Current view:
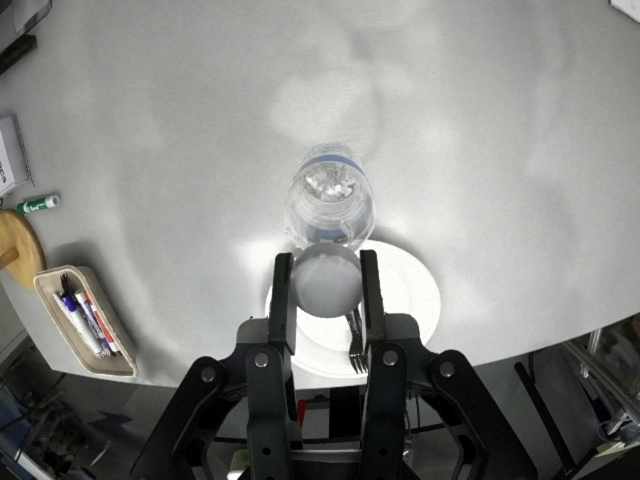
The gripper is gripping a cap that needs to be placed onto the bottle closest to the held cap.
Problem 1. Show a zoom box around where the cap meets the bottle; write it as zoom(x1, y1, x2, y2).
zoom(250, 180, 390, 320)
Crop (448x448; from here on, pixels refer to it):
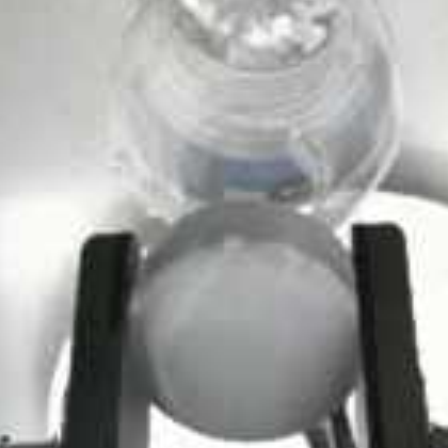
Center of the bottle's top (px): [252, 205]
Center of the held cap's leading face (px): [248, 299]
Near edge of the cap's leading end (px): [252, 195]
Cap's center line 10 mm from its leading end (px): [246, 341]
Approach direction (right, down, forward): [0.04, -0.41, 0.91]
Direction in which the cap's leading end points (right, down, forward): [0.05, -0.42, 0.91]
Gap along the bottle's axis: 32.2 mm
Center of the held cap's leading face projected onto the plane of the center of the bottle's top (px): [252, 196]
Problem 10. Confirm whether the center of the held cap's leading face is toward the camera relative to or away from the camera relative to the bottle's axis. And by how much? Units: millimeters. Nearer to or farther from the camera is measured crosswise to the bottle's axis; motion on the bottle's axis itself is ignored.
Toward, 1.5 mm
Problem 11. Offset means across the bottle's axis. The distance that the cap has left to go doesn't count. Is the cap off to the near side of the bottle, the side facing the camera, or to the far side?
near
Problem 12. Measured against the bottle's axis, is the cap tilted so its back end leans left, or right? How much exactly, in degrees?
Left, 1°
